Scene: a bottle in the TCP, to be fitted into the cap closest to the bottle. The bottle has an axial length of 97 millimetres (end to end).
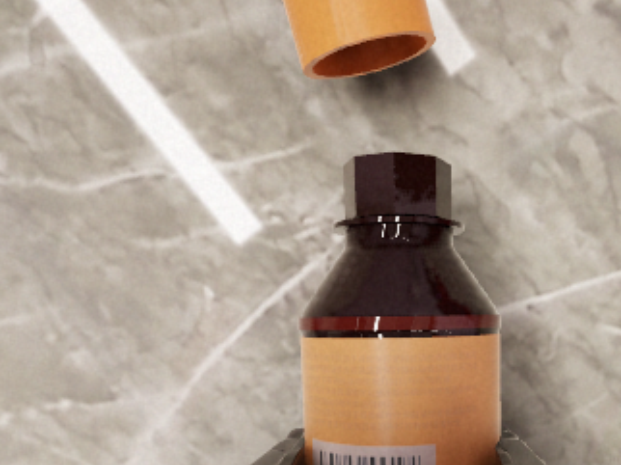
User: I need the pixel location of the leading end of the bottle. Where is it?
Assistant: [397, 164]
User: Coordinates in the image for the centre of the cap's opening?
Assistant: [369, 56]
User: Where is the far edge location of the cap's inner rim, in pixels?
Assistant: [373, 70]
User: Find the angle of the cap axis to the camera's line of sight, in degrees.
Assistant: 77°
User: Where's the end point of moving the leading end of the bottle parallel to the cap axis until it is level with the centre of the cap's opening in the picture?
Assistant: [368, 55]
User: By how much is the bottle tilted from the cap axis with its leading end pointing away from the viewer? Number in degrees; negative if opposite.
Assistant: 10
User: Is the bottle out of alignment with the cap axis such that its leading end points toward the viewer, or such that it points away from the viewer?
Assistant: Away
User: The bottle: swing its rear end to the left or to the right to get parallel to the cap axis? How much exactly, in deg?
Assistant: Right, 14°
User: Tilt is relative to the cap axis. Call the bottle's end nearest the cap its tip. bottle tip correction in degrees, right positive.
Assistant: -14
